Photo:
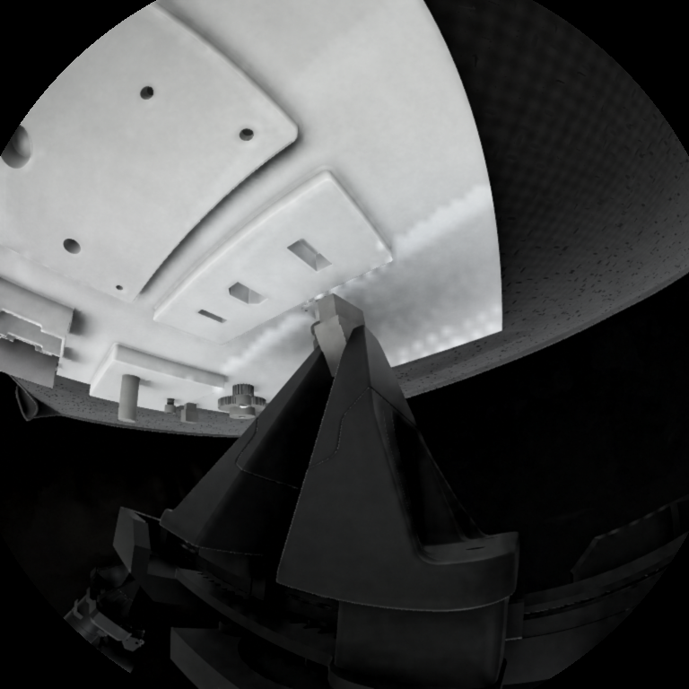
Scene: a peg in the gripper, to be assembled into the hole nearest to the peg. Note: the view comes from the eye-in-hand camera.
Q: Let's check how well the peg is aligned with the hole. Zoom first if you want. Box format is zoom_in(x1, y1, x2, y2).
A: zoom_in(240, 210, 410, 380)
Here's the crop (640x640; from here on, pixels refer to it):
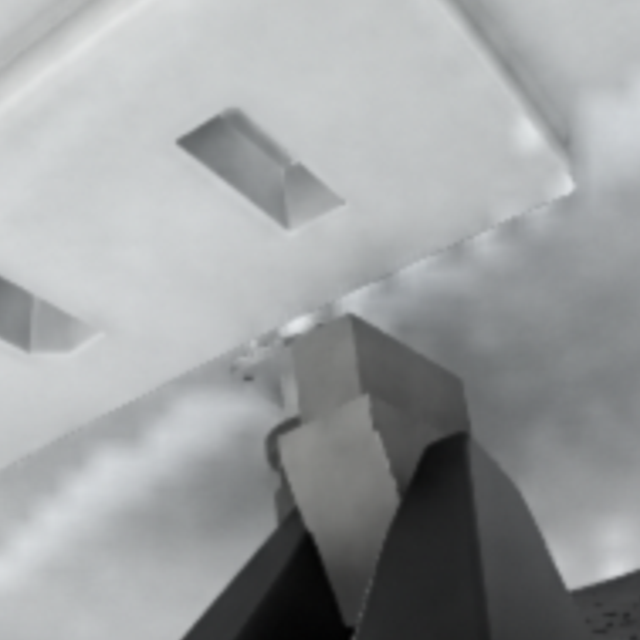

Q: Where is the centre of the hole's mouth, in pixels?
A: (264, 174)

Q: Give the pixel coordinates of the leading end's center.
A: (380, 361)

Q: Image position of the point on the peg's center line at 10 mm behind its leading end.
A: (395, 455)

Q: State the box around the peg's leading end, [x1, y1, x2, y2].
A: [290, 311, 462, 404]

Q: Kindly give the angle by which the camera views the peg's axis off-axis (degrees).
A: 60°

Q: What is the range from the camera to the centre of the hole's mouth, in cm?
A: 10.7 cm

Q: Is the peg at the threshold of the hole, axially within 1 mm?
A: No

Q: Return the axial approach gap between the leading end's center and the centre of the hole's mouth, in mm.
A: 22 mm

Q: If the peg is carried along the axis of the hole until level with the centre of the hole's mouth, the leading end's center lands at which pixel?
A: (355, 192)

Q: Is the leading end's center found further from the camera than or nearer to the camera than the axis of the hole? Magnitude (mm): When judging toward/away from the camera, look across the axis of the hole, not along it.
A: Further, 5 mm

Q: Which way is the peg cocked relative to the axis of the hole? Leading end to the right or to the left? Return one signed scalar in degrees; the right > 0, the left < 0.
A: 0

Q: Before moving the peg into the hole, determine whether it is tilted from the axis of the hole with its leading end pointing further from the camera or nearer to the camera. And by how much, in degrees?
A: Nearer, 1°

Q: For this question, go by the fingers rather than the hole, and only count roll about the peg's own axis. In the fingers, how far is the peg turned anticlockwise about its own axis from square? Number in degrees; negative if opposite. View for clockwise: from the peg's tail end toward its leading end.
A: 2

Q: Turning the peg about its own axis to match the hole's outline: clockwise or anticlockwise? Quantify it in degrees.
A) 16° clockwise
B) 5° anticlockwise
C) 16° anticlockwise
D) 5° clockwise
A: D

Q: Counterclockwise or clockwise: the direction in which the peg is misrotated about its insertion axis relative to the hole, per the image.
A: counterclockwise

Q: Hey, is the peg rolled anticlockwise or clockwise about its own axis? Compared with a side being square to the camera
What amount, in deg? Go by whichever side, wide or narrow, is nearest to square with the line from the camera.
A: Anticlockwise, 32°
